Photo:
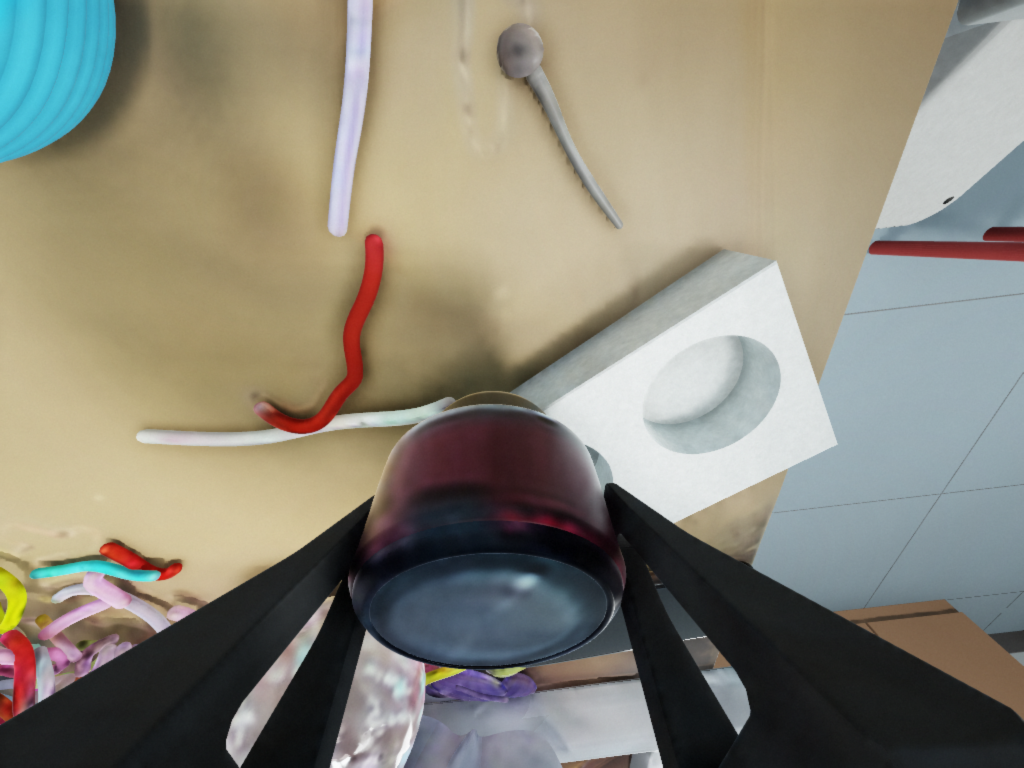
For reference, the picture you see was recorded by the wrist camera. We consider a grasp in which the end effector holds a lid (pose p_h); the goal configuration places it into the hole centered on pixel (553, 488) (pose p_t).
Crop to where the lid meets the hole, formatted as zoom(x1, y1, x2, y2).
zoom(180, 238, 710, 768)
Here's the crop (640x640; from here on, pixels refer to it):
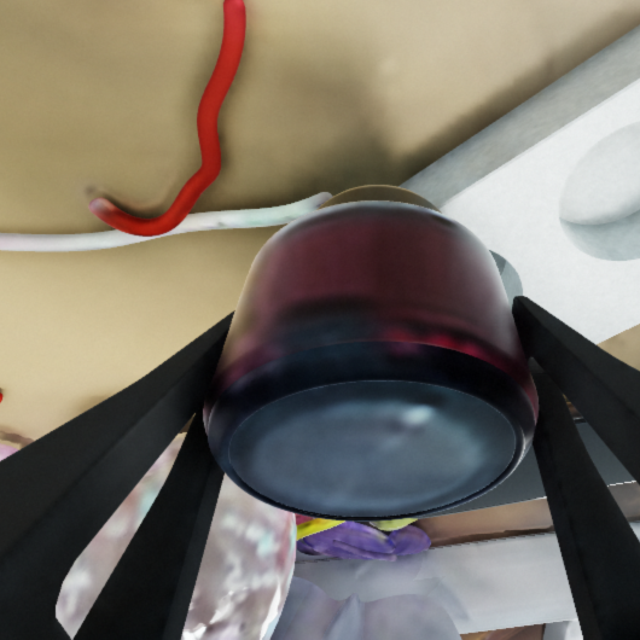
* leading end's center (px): (379, 240)
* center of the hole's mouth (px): (450, 302)
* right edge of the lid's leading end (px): (449, 232)
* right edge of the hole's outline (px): (524, 293)
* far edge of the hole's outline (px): (454, 351)
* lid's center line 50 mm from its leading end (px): (378, 388)
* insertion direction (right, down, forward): [-0.05, -0.47, 0.88]
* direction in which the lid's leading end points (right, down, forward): [-0.04, -0.54, 0.84]
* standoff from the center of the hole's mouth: 3.8 mm
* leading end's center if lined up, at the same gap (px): (452, 310)
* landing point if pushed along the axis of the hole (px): (379, 233)
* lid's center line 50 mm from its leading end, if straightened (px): (379, 377)

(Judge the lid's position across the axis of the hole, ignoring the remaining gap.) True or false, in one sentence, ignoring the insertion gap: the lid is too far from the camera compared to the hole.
False, it is not too far from the camera.

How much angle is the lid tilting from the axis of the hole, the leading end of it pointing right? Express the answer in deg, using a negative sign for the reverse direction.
1

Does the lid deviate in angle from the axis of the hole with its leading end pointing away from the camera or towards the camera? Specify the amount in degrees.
towards, 4°

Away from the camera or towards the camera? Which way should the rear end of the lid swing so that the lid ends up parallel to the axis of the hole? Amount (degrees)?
towards, 4°
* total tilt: 4°
